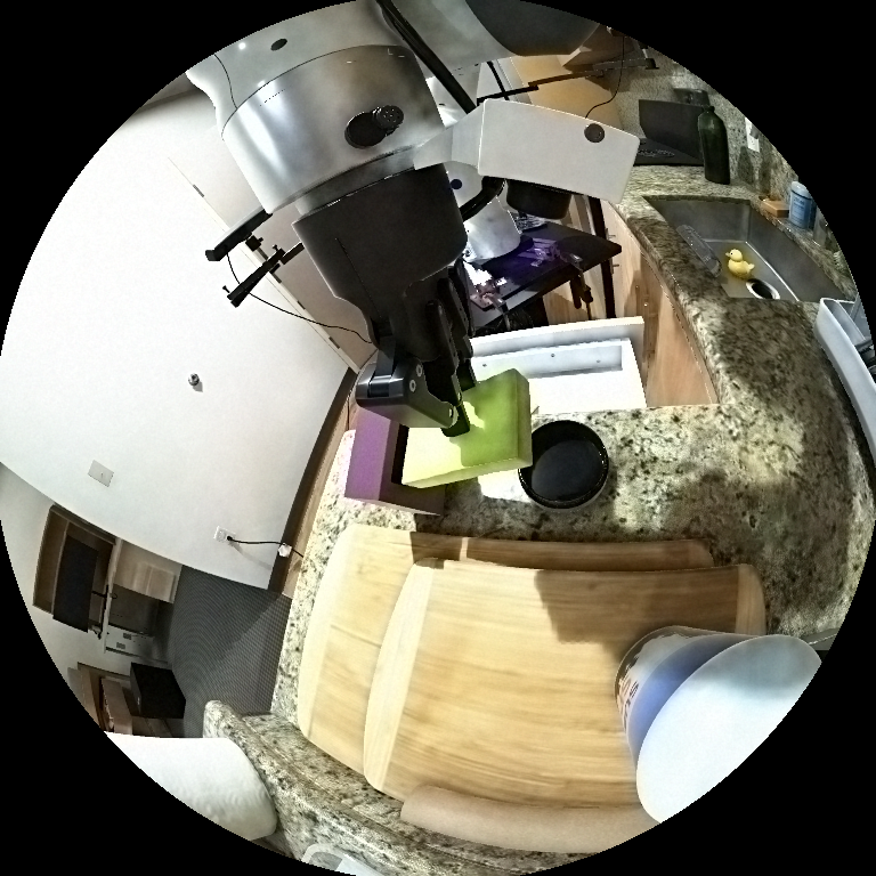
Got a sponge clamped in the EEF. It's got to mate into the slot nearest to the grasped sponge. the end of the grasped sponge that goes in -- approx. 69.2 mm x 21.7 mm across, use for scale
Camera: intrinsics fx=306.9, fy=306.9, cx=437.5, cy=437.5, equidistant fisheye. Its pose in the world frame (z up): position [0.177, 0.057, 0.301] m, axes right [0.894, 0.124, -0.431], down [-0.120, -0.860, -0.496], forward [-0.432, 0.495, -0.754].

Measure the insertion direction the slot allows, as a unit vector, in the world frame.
[-1.00, 0.08, 0.00]

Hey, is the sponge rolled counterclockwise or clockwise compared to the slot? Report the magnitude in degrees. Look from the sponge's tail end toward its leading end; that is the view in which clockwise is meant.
Clockwise, 4°

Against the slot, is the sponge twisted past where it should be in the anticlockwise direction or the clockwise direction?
clockwise

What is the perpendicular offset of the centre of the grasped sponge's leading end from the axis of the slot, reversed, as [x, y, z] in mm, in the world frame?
[0.4, 5.0, 1.4]

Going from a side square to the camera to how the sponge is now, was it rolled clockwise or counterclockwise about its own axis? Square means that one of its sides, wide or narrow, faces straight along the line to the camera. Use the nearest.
Clockwise

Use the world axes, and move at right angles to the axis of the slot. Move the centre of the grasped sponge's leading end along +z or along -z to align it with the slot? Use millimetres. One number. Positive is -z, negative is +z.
-1

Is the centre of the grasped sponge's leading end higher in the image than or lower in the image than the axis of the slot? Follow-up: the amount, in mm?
Lower, 5 mm

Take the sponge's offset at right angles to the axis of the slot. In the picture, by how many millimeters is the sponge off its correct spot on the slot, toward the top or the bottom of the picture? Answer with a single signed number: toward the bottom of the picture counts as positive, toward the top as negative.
+5 mm

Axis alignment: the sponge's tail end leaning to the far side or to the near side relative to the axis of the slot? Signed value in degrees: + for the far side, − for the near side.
-17

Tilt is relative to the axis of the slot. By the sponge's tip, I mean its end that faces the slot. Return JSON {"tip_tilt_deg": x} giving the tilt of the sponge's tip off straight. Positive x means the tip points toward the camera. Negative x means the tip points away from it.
{"tip_tilt_deg": -17}
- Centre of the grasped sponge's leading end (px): (414, 450)
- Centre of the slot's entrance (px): (404, 445)
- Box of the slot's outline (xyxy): [390, 403, 417, 487]
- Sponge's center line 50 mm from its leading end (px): (454, 438)
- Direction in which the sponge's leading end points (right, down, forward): [-0.68, 0.23, 0.69]
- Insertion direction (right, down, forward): [-0.88, 0.05, 0.47]
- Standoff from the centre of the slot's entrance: 11 mm
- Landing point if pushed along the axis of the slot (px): (404, 451)
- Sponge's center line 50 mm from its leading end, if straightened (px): (465, 448)
